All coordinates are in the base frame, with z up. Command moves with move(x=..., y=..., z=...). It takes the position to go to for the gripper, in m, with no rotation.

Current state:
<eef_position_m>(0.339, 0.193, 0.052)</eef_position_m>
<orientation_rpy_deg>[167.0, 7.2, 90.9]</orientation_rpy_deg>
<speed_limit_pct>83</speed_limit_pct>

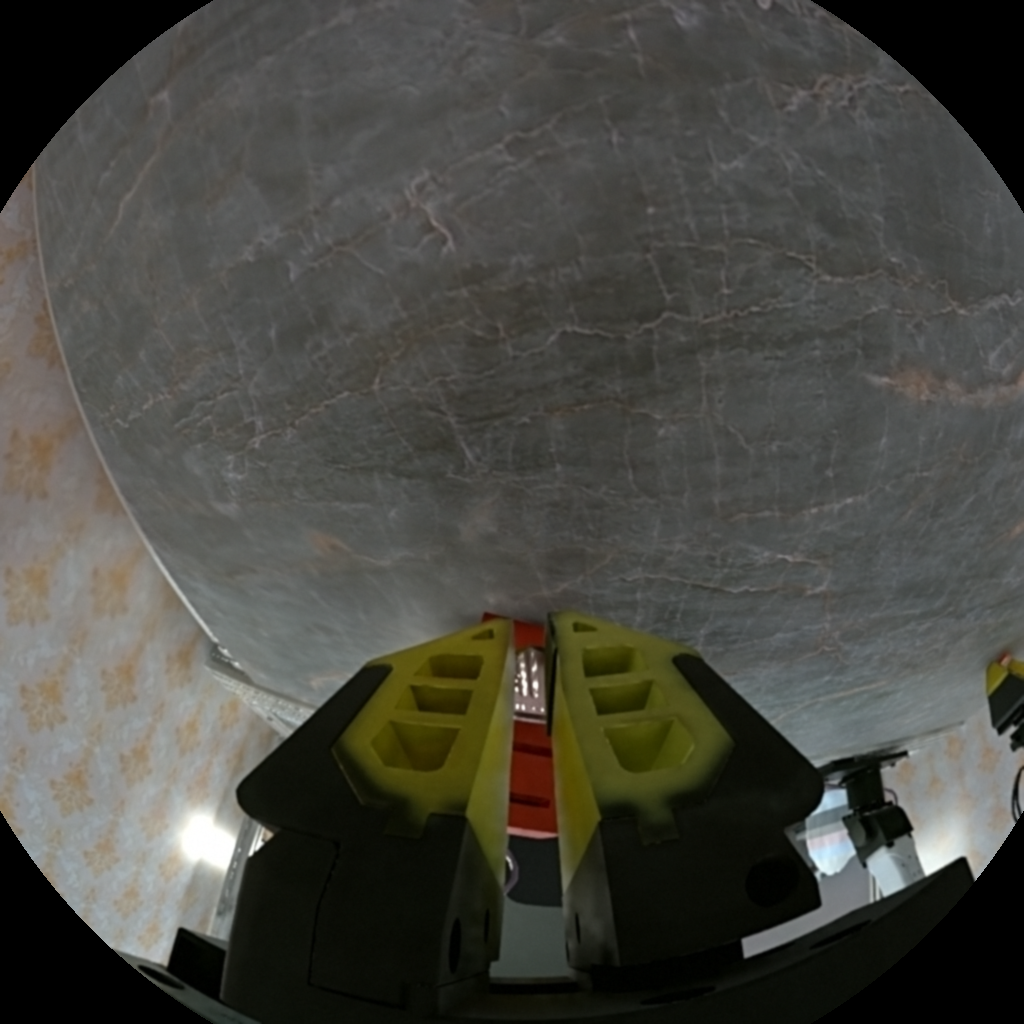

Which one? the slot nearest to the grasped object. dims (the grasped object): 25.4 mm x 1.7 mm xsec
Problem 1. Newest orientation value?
[167.0, 7.2, 90.9]
